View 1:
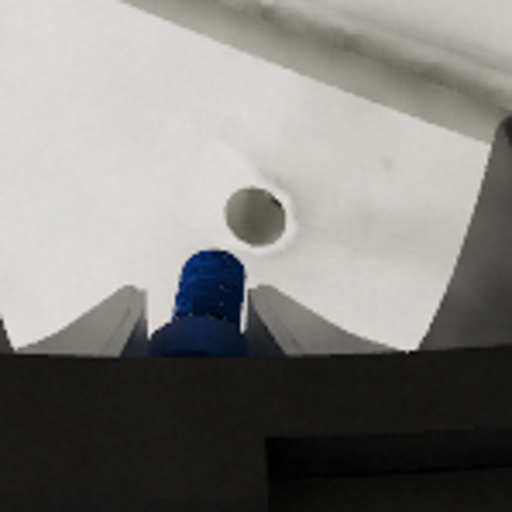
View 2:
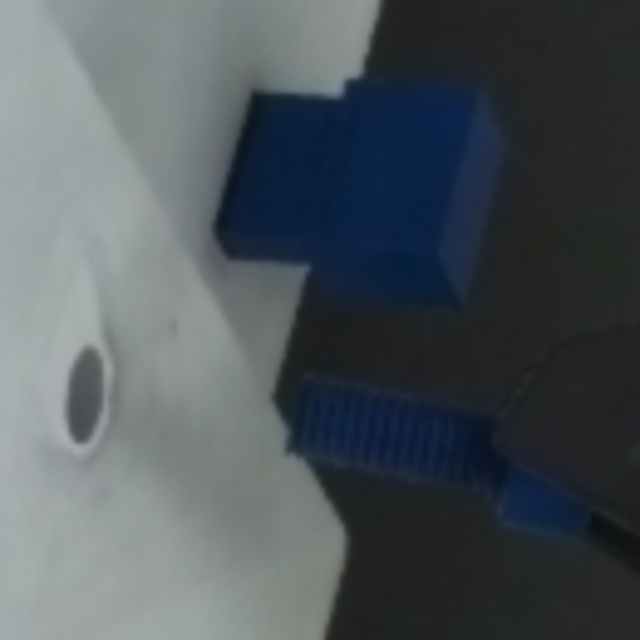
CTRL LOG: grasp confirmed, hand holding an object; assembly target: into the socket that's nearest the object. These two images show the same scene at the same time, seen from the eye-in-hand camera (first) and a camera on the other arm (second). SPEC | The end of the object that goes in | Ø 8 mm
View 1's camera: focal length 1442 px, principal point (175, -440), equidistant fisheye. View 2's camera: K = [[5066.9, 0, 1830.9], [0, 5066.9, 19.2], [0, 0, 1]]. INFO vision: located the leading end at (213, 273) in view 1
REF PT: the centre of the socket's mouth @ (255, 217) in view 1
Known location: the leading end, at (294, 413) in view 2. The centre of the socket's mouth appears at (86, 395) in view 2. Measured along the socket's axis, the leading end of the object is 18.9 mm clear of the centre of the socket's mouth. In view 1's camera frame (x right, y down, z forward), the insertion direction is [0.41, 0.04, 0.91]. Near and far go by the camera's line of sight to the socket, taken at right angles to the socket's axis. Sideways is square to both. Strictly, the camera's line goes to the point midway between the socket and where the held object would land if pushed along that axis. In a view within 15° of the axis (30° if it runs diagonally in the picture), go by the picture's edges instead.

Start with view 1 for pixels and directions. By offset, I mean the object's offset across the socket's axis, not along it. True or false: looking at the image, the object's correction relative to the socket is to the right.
False
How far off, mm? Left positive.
-1 mm
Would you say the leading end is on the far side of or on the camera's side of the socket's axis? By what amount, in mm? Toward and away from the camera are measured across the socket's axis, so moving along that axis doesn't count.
1 mm to the camera's side
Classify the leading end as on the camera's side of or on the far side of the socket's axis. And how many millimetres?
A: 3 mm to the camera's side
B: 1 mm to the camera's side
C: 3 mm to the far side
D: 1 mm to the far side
B
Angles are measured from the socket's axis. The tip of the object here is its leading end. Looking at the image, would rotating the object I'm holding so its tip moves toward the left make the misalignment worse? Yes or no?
Yes
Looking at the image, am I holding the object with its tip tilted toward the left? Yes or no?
Yes
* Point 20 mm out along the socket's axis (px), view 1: (196, 275)
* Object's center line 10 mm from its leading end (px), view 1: (207, 314)
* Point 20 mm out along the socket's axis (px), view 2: (300, 410)
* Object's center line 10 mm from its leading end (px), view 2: (404, 435)
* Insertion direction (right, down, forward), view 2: [-1.00, -0.07, 0.05]
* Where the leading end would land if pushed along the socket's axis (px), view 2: (93, 399)
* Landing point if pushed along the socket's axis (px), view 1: (267, 219)
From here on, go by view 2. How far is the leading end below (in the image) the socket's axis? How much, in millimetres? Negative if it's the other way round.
0
